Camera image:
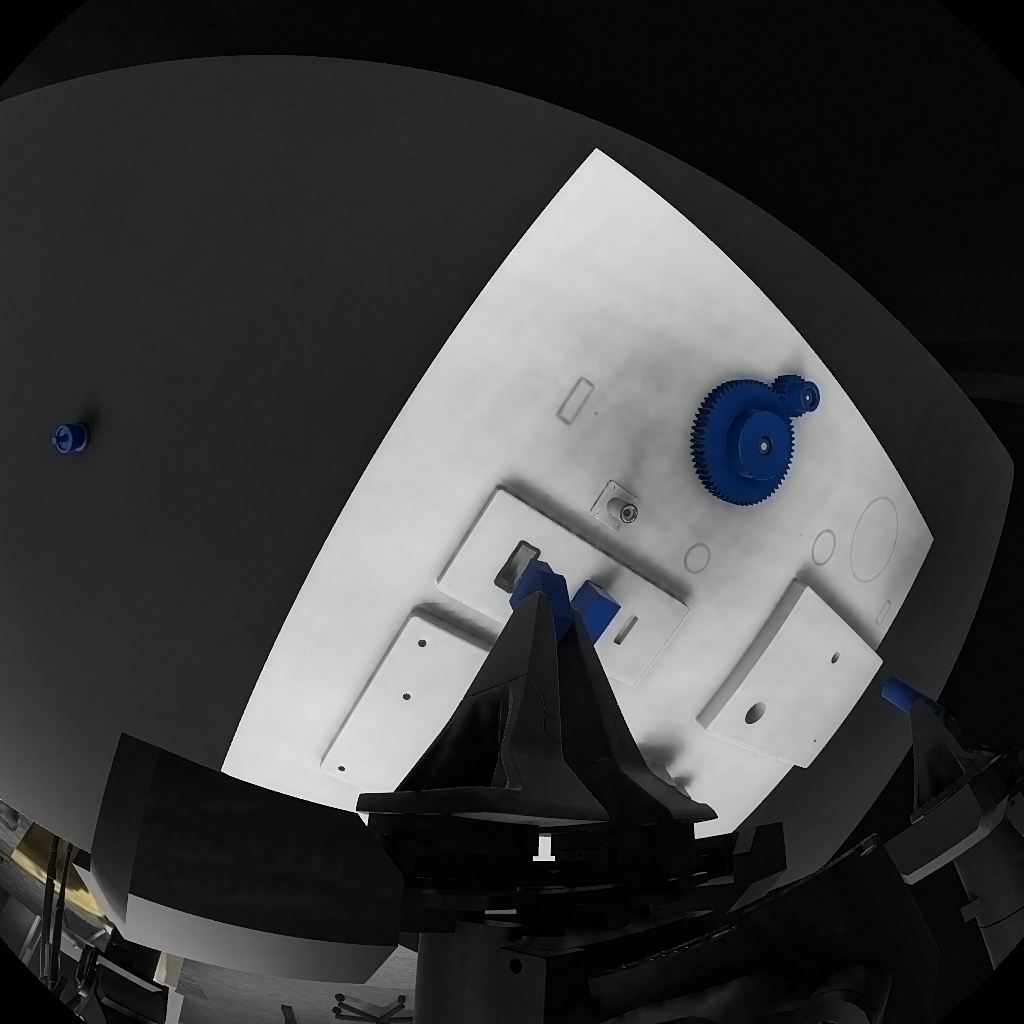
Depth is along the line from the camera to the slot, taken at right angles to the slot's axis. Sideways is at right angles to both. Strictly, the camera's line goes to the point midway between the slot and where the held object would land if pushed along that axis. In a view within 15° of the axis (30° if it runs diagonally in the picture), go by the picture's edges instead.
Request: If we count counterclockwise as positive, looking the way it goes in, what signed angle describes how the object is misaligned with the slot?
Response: 11.2°
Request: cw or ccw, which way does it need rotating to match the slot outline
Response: cw
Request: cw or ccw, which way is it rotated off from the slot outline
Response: ccw
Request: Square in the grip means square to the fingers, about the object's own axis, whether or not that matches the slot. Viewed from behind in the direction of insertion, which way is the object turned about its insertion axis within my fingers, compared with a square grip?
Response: Anticlockwise
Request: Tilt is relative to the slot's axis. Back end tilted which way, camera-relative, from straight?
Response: Away from the camera.
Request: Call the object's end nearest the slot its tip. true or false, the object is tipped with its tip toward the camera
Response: true
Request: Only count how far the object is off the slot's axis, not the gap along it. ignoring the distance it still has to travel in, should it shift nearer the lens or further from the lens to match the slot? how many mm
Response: further from the lens, 7.7 mm
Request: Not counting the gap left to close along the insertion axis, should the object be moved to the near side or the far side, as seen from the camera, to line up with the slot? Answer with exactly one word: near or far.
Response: far
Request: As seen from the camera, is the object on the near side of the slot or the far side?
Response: near
